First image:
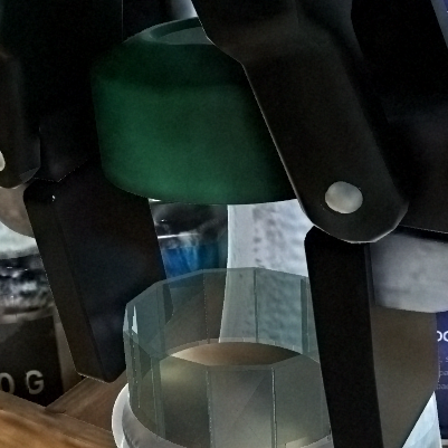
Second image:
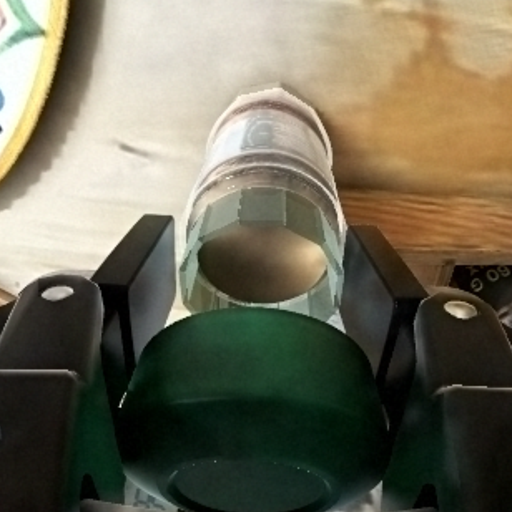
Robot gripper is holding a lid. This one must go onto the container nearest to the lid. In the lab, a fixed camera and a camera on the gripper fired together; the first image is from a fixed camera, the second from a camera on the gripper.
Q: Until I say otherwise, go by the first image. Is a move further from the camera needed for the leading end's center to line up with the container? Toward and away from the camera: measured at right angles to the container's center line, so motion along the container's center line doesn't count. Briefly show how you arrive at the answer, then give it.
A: The first image: leading end at (236, 158), container at (233, 313)
The second image: leading end at (254, 391), container at (261, 290)
Let g be the gap along the axis, d the offset away from the first image's camera, and s the offset to the right in the first image
s ≈ 1.6 mm
In the first image it looks 22.6 mm out along the axis: 0.89 g + 0.46 d = 22.6
In the second image it looks -0.3 mm across the axis (right is positive): 0.5 d - 0.87 s = -0.3
Solving: g = 24.3 mm, d = 2.2 mm
Answer: No
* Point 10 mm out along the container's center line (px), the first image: (230, 254)
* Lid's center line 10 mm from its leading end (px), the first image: (233, 92)
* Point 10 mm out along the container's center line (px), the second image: (259, 323)
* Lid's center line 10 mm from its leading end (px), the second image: (251, 441)
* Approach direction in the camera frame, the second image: [0.02, -0.46, 0.89]
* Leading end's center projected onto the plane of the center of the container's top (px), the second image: (258, 300)
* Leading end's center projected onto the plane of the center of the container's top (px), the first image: (244, 307)
